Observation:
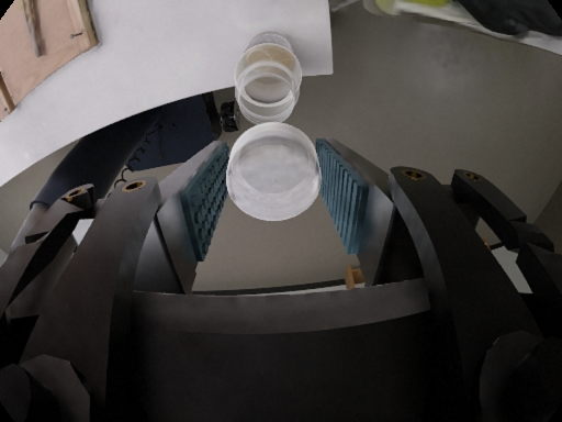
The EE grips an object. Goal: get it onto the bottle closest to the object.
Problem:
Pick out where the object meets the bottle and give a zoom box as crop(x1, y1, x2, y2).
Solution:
crop(180, 30, 370, 220)
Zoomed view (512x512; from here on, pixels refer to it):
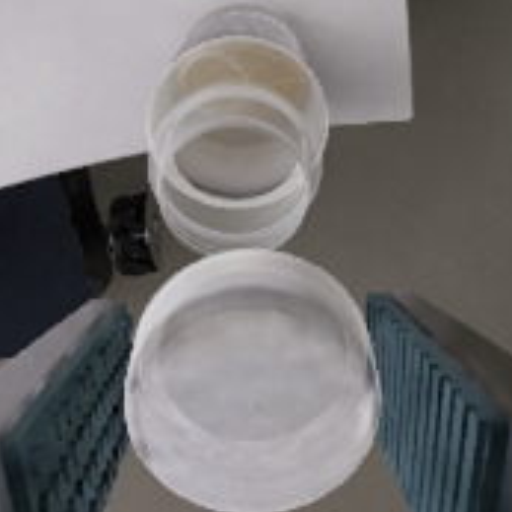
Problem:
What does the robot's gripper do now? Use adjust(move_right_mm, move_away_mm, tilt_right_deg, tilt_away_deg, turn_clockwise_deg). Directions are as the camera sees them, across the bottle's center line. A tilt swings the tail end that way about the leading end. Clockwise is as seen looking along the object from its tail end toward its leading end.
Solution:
adjust(-3.6, -16.0, 1, 12, 0)
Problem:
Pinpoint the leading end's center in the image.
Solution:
[252, 361]
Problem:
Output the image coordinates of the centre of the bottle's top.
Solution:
[233, 192]
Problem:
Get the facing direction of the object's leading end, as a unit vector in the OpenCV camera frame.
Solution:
[-0.03, -0.59, 0.80]
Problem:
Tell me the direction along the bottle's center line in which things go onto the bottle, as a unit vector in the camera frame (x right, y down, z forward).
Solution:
[-0.04, -0.75, 0.66]
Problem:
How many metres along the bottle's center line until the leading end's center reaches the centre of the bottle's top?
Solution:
0.0417 m
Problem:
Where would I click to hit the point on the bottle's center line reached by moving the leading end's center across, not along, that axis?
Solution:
[230, 284]
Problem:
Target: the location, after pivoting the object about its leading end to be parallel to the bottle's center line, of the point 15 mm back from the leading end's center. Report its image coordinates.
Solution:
[253, 416]
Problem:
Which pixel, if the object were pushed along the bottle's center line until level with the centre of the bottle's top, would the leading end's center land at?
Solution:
[249, 255]
